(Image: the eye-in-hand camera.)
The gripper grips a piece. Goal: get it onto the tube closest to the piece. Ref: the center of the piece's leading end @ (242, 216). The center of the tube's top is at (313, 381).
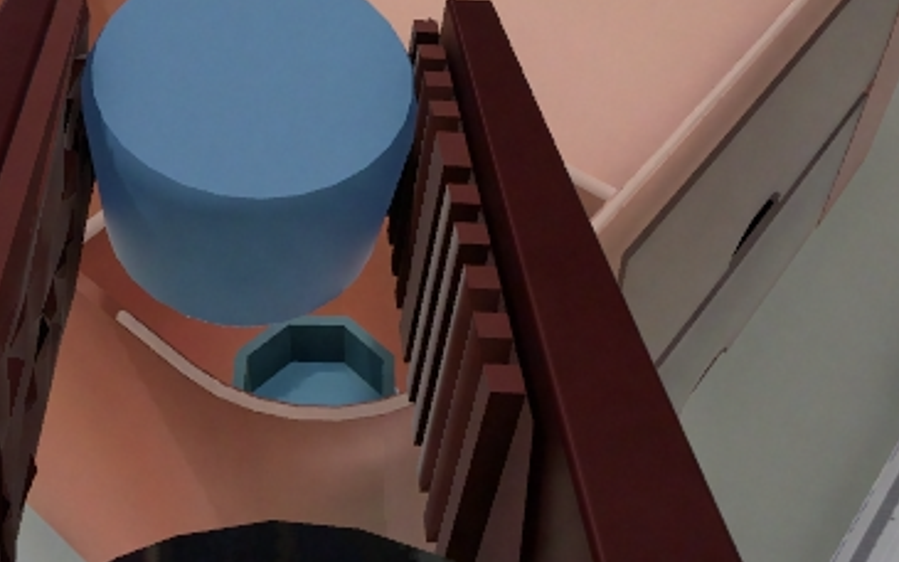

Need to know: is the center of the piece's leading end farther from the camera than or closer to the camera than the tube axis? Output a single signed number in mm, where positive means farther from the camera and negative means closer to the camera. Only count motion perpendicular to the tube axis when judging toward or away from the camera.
-2.8
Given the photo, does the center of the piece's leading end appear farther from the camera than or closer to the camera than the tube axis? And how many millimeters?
2.8 mm closer
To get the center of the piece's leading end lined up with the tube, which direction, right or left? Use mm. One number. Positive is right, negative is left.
6.0
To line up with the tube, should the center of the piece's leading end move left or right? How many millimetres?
6.0 mm right
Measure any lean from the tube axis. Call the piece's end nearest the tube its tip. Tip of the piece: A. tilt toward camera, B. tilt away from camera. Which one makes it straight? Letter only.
A
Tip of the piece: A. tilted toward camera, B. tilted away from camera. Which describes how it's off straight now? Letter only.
B
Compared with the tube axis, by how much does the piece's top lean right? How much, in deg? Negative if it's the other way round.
7
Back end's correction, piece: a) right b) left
b
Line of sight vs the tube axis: 33°
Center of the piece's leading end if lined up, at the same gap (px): (301, 189)
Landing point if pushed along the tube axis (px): (265, 407)
